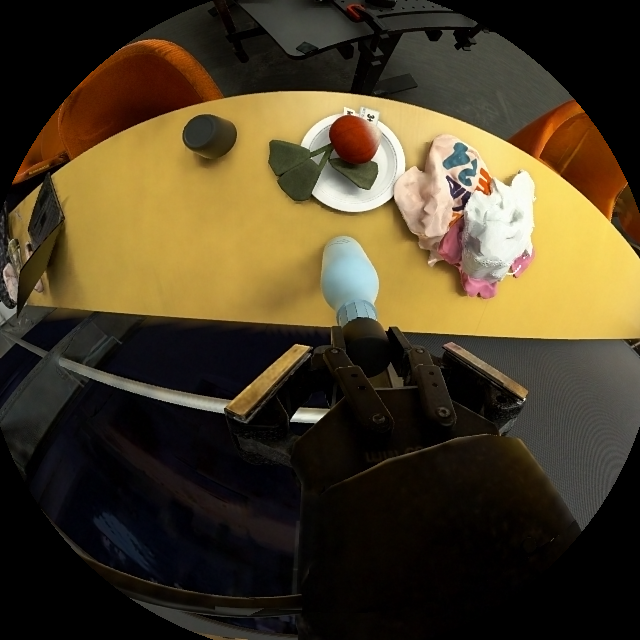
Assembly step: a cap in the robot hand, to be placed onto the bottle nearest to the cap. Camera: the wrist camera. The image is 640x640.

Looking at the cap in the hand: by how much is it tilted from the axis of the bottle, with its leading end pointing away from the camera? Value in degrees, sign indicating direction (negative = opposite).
+4.3
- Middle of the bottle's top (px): (360, 334)
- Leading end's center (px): (361, 338)
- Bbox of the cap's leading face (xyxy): [338, 317, 385, 358]
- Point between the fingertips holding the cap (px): (362, 337)
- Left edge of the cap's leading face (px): (338, 344)
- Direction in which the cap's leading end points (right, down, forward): [0.01, -0.45, 0.89]
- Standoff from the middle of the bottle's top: 3.7 mm
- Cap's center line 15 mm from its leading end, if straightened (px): (364, 350)
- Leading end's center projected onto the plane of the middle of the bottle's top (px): (361, 336)
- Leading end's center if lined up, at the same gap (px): (361, 337)
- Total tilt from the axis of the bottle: 4.6°
